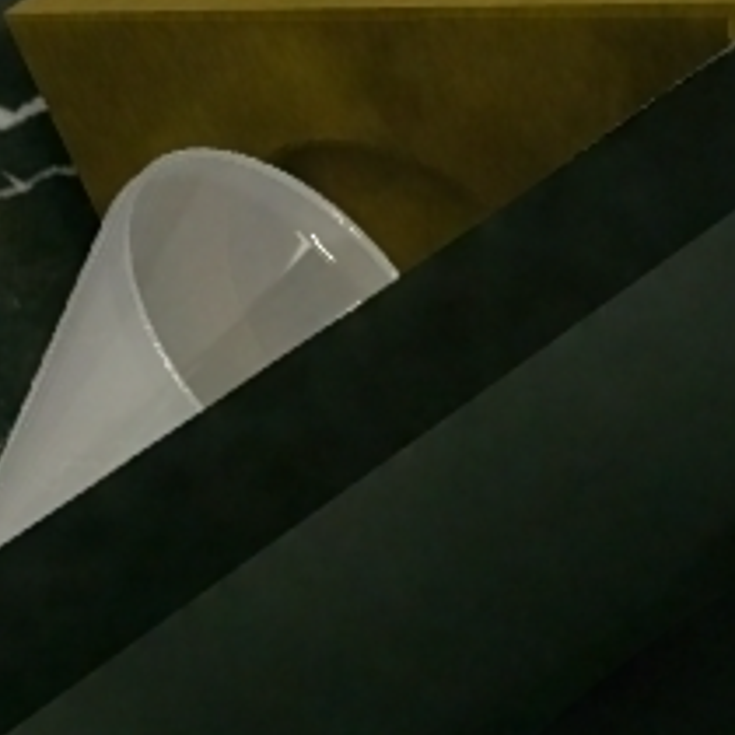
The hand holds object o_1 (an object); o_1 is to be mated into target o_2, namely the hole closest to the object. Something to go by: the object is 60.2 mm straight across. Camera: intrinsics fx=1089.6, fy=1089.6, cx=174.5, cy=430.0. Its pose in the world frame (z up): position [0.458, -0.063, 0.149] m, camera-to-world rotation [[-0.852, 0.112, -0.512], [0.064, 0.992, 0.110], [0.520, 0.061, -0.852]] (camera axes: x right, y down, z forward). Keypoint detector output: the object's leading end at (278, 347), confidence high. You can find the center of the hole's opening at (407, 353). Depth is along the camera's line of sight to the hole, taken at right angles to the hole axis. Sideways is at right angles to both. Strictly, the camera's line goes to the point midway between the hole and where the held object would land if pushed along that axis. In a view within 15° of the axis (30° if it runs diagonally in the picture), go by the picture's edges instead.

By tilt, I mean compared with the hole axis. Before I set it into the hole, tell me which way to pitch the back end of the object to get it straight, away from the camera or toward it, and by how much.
Away from the camera by 3°
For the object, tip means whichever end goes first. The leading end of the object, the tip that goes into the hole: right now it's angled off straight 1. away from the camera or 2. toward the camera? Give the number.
1
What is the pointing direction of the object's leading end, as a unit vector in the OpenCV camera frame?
[0.69, -0.59, 0.42]
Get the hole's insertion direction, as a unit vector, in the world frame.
[-0.84, -0.54, 0.00]
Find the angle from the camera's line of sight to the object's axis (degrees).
58
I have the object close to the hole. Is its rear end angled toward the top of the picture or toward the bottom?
Top
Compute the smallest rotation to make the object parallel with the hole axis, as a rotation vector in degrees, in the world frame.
[-1, 2, 4]
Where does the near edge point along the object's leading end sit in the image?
(374, 241)
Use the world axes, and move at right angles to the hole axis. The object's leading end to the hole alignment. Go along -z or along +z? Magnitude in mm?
17.9 mm +z
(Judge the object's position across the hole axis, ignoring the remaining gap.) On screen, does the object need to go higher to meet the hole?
No
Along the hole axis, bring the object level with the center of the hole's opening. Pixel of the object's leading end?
(301, 326)
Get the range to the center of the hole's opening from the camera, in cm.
14.2 cm
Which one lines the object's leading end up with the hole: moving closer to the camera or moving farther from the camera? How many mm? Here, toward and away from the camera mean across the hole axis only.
13.8 mm closer
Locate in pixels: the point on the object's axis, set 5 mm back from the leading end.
(254, 368)
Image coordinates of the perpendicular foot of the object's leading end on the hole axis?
(383, 378)
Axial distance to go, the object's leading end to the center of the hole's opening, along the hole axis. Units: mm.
5.0 mm
